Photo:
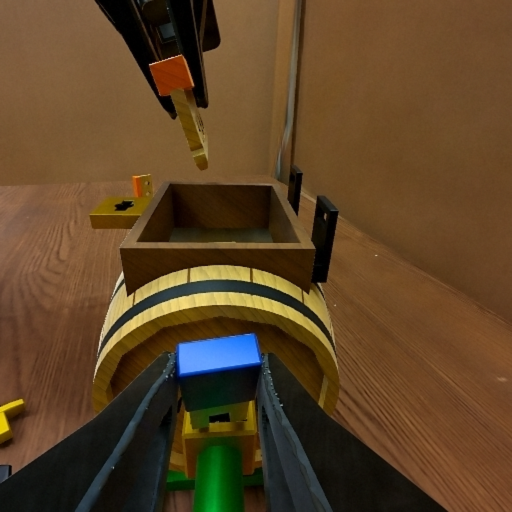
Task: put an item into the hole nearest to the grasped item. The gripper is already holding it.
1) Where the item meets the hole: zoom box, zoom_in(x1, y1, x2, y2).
zoom_in(110, 250, 360, 500)
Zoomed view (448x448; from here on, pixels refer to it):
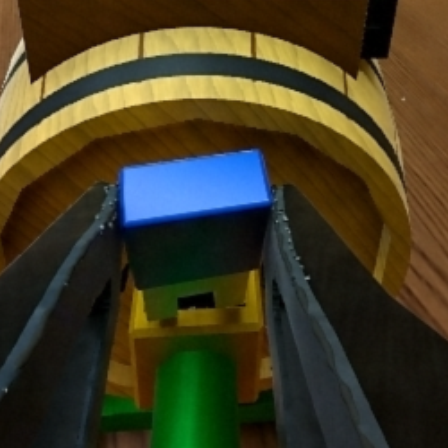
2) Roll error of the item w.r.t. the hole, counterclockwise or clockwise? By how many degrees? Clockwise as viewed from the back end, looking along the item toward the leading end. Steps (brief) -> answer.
Across its leading end, its midline runs from [149, 316] to [240, 299]
Matched to the hole, that would run from [149, 309] to [241, 305]
So it's rolled about 7° counterclockwise
=> 7° counterclockwise
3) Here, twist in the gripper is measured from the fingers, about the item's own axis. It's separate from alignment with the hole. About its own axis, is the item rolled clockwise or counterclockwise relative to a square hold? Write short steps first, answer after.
Across its leading end, its midline runs from [149, 316] to [240, 299]
Square in the fingers, that would run from [150, 308] to [241, 307]
So it's rolled about 10° counterclockwise
=> counterclockwise
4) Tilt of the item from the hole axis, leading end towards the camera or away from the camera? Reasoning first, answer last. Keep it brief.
If it were straight, the item would be seen about 36° from end-on
It's seen about 19° from end-on
Its back end leans 36 - 19 = 17° towards the camera, so its leading end points away from the camera
=> away
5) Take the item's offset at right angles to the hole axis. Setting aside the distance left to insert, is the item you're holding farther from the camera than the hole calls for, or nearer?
Nearer
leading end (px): [196, 307]
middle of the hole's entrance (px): [197, 296]
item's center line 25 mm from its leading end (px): [195, 257]
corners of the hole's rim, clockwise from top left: [148, 287], [245, 282], [247, 305], [146, 310]
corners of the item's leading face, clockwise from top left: [149, 308], [239, 292], [242, 306], [150, 324]
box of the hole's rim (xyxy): [146, 282, 247, 310]
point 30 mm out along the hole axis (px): [196, 193]
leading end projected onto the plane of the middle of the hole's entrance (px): [196, 315]
